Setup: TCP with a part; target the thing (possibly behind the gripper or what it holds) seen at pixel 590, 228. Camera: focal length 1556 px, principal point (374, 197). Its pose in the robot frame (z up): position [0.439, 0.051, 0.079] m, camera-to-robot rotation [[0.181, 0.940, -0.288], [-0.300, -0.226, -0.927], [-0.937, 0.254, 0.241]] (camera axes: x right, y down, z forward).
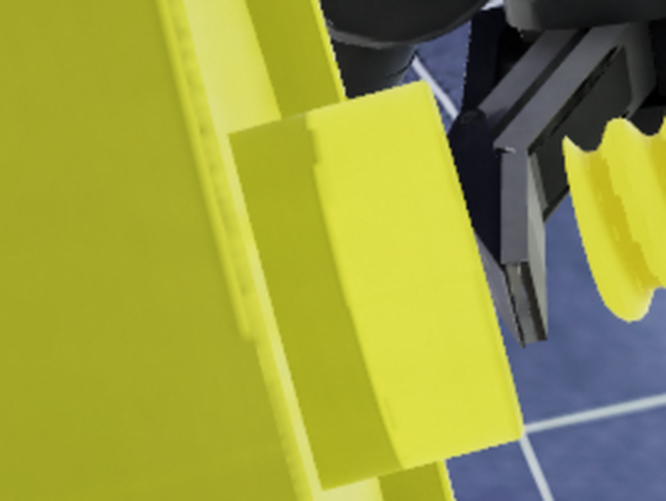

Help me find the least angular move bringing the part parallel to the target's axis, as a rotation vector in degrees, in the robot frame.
[11, -4, 0]
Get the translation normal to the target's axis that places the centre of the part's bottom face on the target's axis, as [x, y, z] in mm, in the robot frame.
[0.1, -0.2, 0.0]
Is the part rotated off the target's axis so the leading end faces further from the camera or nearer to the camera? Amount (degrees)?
12° further
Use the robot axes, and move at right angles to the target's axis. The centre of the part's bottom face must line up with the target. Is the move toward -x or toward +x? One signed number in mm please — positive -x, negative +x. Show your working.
Move toward the bottom of the picture ≈ 0.1 mm, along [0.97, -0.24, 0.00]
Move further from the camera ≈ 0.1 mm, along [-0.24, -0.97, 0.00]
x: 0.1 × 0.97 + 0.1 × -0.24 = 0.1 mm
Final answer: -0.1
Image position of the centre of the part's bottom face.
(476, 256)
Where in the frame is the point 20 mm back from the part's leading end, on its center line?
(304, 303)
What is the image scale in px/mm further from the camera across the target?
1.1
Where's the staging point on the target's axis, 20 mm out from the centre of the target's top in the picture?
(418, 272)
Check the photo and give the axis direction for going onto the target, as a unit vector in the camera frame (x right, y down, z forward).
[0.94, -0.25, -0.24]
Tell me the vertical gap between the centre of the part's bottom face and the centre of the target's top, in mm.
13.1
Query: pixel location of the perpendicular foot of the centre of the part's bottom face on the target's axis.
(476, 257)
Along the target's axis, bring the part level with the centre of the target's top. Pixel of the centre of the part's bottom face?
(589, 227)
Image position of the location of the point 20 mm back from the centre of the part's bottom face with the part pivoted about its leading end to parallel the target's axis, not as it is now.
(310, 299)
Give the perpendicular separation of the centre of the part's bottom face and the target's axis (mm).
0.2
